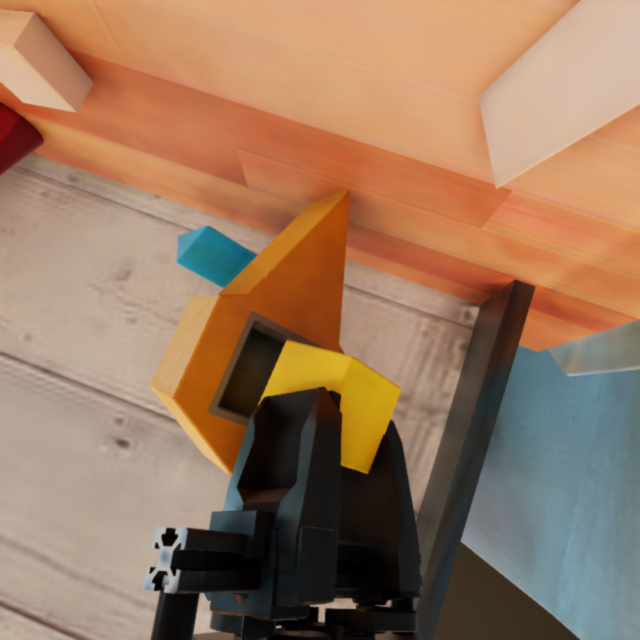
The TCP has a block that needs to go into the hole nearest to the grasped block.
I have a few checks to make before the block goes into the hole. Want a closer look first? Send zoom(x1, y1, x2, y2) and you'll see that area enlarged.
zoom(150, 240, 410, 500)
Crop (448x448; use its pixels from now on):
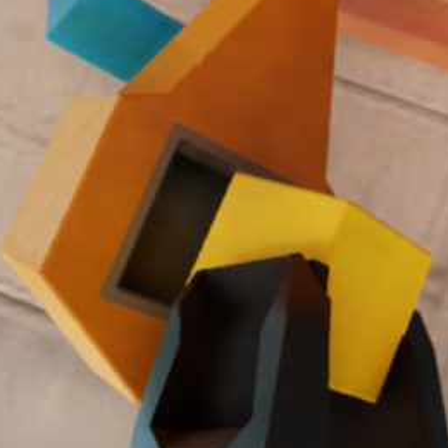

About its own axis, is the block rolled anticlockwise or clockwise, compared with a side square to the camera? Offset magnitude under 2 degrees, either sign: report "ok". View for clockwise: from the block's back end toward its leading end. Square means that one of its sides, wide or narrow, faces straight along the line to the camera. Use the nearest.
clockwise

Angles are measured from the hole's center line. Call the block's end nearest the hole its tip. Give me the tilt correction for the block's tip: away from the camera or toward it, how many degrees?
Away from the camera, 11.8°

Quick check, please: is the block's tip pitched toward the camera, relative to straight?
Yes

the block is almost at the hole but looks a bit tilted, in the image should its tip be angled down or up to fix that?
its tip should be angled down.

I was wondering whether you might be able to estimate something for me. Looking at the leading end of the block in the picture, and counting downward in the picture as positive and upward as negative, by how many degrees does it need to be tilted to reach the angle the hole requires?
+2.8°
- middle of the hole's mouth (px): (214,239)
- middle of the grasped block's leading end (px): (252,265)
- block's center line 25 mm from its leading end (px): (349,301)
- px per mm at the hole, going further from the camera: 4.0
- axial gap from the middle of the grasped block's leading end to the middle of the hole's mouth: 17 mm
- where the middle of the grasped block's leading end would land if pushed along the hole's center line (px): (211,252)
